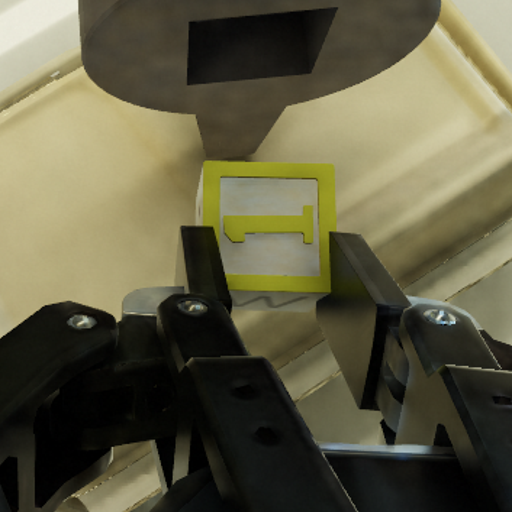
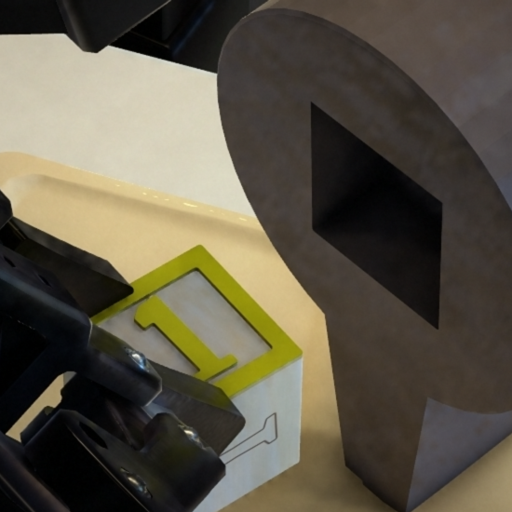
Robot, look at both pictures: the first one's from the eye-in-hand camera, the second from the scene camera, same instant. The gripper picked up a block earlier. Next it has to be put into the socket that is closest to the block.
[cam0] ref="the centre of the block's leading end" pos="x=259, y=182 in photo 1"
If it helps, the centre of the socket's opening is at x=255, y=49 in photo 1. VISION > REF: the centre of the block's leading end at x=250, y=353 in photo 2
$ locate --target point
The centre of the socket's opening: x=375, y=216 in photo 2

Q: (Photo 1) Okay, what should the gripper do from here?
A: Swing the block's back end 6° right, pivoting on its leading end. Shift the block 2.8 mm right and 13.1 mm to the near side. Then push it straight in.

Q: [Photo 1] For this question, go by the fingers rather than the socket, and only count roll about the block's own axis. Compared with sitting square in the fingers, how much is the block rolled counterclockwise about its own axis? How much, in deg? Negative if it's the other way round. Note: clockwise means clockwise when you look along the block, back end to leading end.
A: 3

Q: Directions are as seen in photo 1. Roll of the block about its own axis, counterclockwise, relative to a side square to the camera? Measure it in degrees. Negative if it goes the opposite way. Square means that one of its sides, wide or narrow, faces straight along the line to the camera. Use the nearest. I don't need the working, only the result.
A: -8
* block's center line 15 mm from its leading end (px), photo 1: x=259, y=243
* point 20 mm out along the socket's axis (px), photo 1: x=265, y=130
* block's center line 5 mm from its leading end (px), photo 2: x=227, y=367
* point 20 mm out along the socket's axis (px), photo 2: x=289, y=279
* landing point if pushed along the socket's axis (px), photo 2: x=371, y=264
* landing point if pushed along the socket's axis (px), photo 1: x=246, y=74

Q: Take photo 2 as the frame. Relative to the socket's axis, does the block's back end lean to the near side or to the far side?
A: far side

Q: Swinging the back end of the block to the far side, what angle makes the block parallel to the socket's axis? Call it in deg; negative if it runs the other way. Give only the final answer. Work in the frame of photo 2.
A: -2
